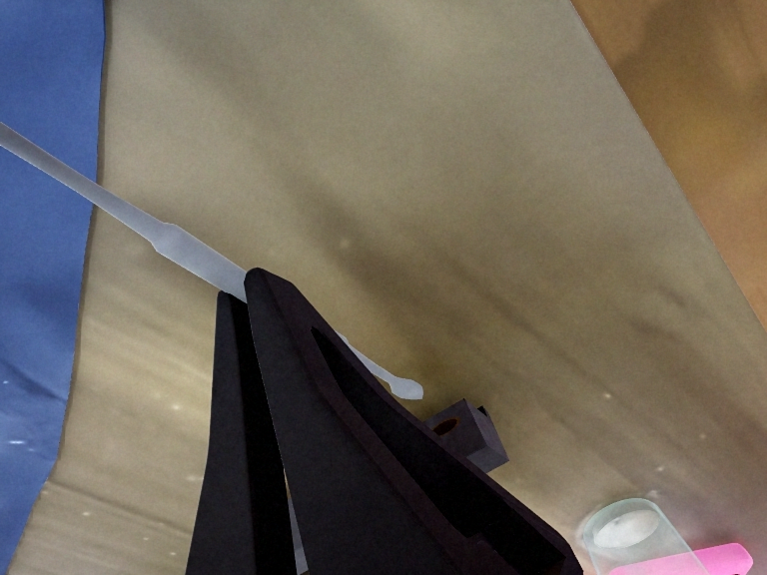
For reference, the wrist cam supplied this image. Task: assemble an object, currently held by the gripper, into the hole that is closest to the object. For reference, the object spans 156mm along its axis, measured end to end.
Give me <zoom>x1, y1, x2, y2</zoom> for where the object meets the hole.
<zoom>400, 360, 500, 460</zoom>
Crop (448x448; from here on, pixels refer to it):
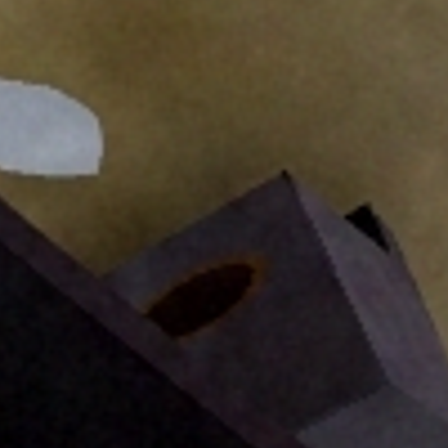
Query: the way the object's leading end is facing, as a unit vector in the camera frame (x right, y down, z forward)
[0.45, 0.41, 0.80]
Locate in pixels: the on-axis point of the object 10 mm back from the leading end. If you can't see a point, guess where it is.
[34, 132]
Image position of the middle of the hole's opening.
[195, 303]
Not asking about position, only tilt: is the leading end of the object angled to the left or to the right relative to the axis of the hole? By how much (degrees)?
0°
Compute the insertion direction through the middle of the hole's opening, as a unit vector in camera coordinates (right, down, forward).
[0.45, 0.42, 0.79]
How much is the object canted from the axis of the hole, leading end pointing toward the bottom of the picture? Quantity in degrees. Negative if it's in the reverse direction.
-1
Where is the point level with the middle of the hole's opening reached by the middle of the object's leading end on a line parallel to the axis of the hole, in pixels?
[137, 200]
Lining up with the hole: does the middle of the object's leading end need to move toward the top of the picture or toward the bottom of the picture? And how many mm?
8 mm down
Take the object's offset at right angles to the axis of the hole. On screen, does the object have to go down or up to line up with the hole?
Down
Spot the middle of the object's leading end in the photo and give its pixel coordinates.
[95, 171]
